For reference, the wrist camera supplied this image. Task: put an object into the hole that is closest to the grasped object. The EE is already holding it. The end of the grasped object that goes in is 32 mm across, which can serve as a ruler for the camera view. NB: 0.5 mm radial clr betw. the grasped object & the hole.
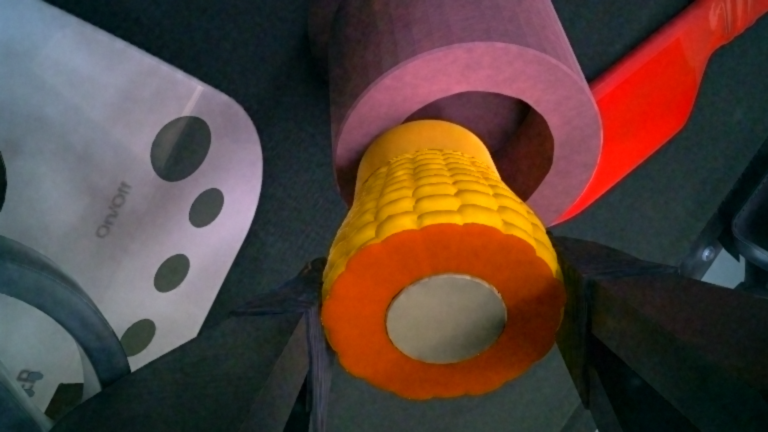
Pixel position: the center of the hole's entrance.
(468, 162)
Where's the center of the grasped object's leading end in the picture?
(425, 177)
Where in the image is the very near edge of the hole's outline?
(456, 91)
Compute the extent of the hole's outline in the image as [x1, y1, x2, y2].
[383, 91, 554, 224]
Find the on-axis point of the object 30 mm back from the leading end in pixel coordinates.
(440, 280)
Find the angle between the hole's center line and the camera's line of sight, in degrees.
39.8°
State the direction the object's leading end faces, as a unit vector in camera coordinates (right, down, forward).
[-0.04, -0.60, 0.80]
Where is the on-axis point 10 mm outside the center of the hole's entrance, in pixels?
(476, 196)
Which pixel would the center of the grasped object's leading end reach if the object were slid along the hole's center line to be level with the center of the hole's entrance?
(423, 169)
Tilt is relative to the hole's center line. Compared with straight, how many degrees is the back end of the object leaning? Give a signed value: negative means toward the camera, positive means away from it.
-5.6°
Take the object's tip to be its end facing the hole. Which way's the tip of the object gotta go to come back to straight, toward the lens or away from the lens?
Toward
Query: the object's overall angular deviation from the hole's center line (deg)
5.6°
